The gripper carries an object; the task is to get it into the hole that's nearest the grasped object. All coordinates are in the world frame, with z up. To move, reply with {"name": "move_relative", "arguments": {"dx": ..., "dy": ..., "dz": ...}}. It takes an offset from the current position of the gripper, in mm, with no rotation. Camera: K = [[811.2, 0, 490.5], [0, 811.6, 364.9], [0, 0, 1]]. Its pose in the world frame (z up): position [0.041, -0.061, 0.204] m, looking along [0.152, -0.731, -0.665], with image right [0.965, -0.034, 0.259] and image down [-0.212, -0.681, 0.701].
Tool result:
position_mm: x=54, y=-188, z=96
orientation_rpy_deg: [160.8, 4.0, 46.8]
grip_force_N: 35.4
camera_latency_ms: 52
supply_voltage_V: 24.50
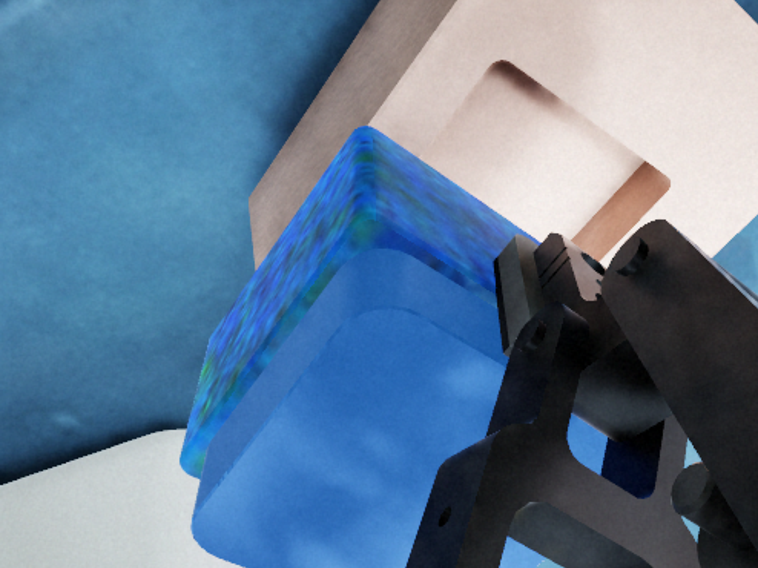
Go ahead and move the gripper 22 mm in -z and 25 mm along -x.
{"name": "move_relative", "arguments": {"dx": -25, "dy": 0, "dz": -22}}
